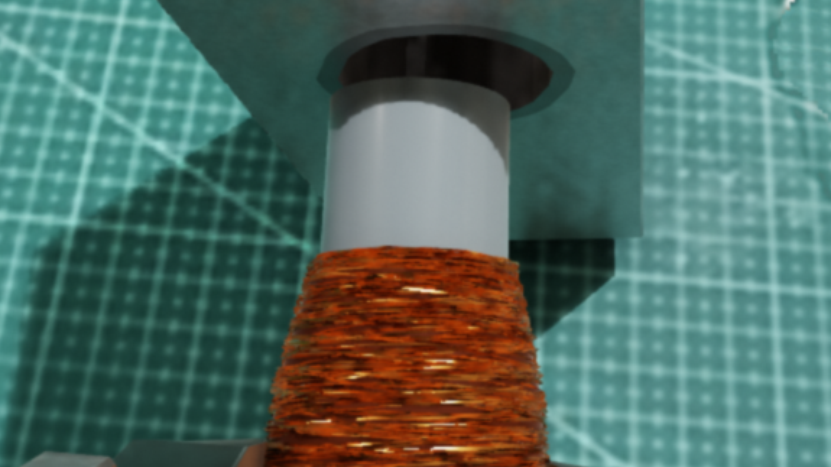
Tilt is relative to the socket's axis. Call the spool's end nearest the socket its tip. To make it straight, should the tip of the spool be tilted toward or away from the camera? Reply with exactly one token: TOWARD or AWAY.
AWAY
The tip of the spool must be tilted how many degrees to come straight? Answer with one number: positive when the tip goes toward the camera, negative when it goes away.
-5°
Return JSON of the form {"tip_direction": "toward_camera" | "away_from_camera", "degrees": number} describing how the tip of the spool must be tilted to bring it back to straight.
{"tip_direction": "away_from_camera", "degrees": 5}
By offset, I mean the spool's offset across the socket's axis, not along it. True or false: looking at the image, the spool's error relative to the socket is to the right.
False
